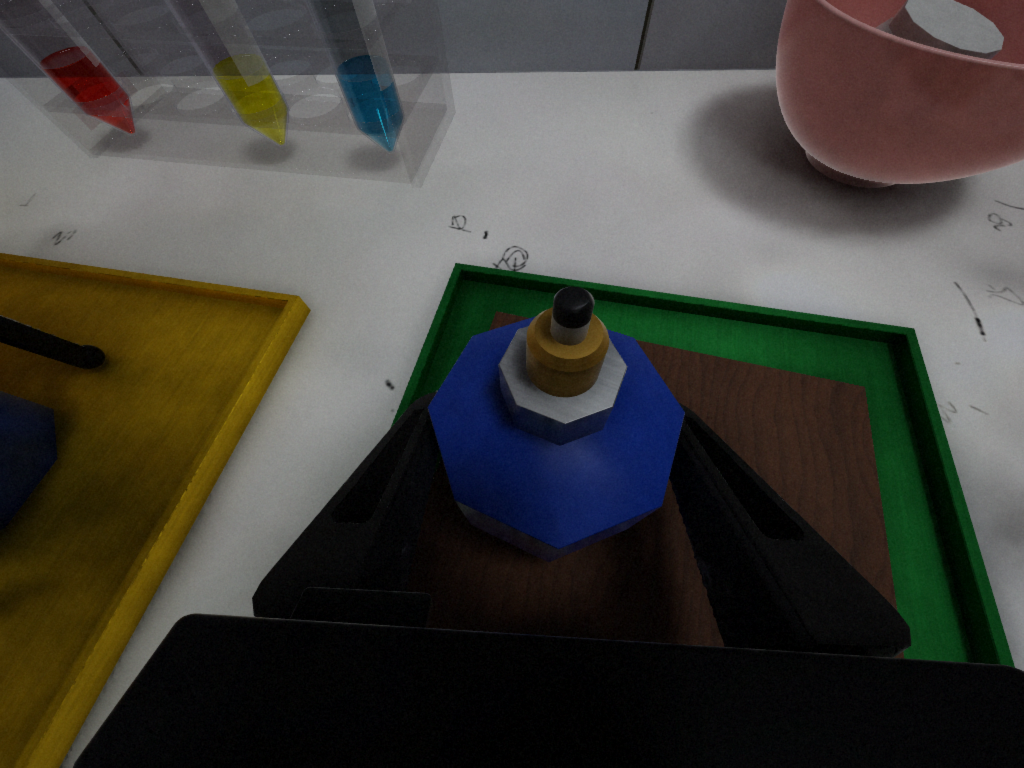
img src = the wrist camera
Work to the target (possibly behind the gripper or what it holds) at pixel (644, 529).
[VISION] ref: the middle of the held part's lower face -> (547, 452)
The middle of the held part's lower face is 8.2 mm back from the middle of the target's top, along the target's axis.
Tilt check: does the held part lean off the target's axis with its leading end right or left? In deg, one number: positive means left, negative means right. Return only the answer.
1
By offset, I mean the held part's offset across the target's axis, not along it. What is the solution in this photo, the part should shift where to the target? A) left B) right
B
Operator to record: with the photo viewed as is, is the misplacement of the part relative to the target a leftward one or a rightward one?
Leftward
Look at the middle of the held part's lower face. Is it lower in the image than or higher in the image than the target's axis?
Higher
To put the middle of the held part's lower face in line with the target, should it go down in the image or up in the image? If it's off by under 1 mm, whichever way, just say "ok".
Down
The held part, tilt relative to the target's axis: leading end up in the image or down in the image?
Down
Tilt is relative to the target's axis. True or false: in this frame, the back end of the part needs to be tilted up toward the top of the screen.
False
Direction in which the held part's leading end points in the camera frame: [0.02, 0.50, 0.87]
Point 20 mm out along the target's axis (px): (663, 522)
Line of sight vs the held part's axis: 20°
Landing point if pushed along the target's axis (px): (546, 459)
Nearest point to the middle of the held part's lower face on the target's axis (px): (651, 526)
